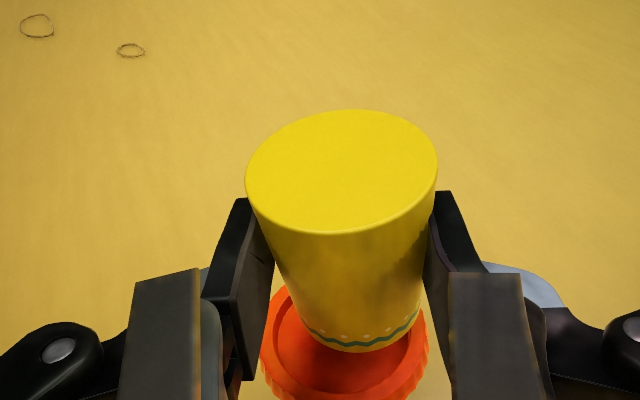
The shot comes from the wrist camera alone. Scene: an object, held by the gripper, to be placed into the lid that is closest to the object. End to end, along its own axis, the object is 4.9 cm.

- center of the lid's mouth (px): [340, 326]
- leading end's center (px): [358, 298]
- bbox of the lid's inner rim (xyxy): [274, 272, 409, 392]
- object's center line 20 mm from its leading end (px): [351, 251]
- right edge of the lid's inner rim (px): [409, 319]
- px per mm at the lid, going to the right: 3.5
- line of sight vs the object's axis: 36.3 deg
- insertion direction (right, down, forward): [0.11, 0.72, 0.68]
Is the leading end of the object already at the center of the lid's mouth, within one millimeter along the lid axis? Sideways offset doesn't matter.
no
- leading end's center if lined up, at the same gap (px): [338, 311]
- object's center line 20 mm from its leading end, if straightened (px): [353, 251]
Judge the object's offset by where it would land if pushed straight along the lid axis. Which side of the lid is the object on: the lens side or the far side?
the far side
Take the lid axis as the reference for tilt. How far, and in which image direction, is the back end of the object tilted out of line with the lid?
1.6° to the left
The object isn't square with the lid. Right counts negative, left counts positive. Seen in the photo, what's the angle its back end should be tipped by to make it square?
-1.6°
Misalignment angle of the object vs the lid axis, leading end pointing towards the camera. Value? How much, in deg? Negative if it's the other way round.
0.7
